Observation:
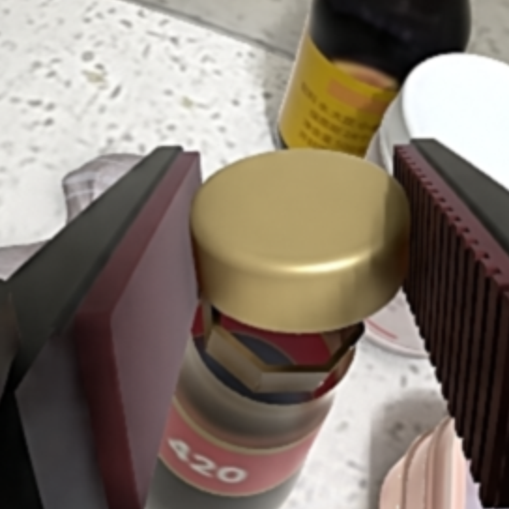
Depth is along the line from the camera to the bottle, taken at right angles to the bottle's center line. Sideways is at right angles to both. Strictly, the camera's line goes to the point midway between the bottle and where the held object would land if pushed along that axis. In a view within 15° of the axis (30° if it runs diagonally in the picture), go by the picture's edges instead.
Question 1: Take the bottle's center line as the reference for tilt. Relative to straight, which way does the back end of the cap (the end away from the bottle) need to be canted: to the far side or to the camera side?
Camera side
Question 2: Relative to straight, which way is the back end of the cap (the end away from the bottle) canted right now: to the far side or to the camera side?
Far side
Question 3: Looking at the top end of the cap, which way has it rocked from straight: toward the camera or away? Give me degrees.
Away from the camera, 13°
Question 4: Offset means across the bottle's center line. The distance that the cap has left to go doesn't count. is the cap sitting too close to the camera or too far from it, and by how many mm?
too far from the camera, 1.6 mm
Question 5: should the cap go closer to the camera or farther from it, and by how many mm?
closer to the camera, 1.6 mm
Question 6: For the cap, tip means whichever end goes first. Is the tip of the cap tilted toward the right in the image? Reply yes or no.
yes
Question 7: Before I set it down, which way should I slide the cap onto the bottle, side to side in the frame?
Right
